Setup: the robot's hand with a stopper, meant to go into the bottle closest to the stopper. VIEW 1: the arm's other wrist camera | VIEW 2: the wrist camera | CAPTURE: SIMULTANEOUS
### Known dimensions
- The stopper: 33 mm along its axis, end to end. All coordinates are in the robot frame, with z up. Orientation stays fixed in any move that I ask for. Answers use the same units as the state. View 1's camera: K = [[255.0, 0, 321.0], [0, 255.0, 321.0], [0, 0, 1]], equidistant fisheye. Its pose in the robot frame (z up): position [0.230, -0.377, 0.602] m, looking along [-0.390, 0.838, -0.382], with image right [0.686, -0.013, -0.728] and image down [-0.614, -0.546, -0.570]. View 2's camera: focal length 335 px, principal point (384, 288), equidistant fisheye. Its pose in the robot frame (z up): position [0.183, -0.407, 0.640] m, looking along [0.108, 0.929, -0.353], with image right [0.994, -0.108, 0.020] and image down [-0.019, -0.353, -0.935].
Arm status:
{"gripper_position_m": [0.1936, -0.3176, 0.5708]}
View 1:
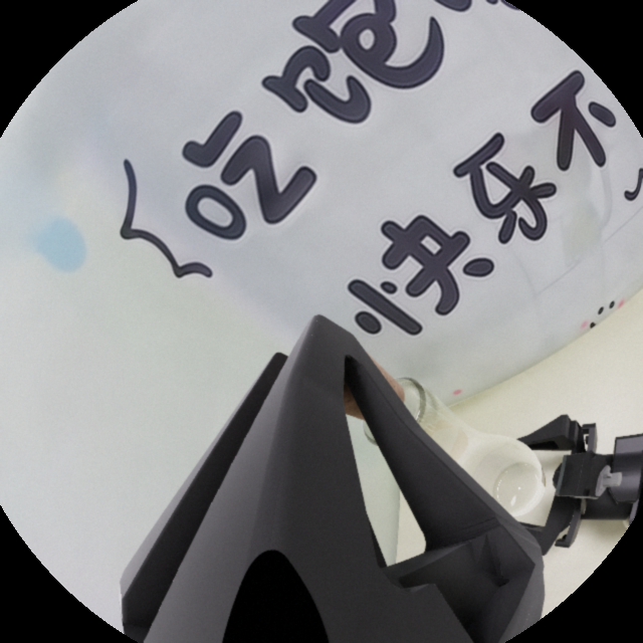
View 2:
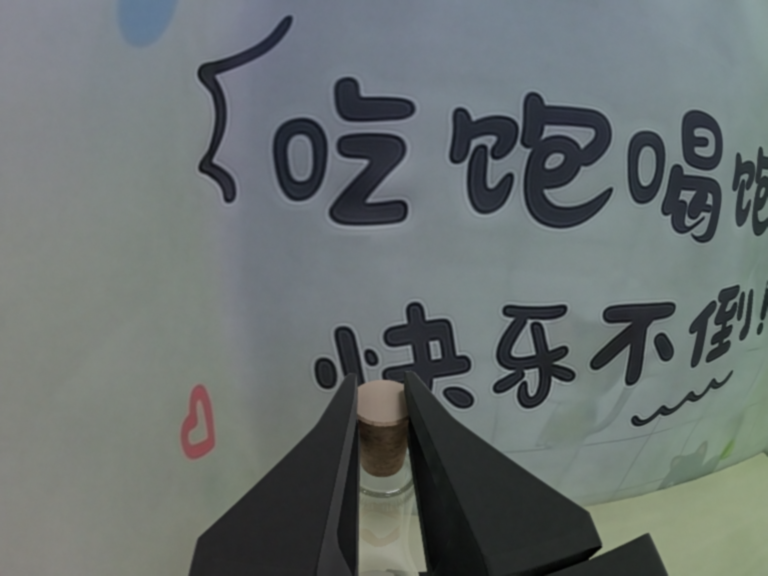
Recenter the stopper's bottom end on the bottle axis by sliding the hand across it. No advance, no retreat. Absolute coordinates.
[0.1935, -0.3192, 0.5708]

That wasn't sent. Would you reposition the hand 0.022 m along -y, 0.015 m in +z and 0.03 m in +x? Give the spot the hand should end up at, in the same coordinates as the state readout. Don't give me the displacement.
[0.2236, -0.3396, 0.5858]
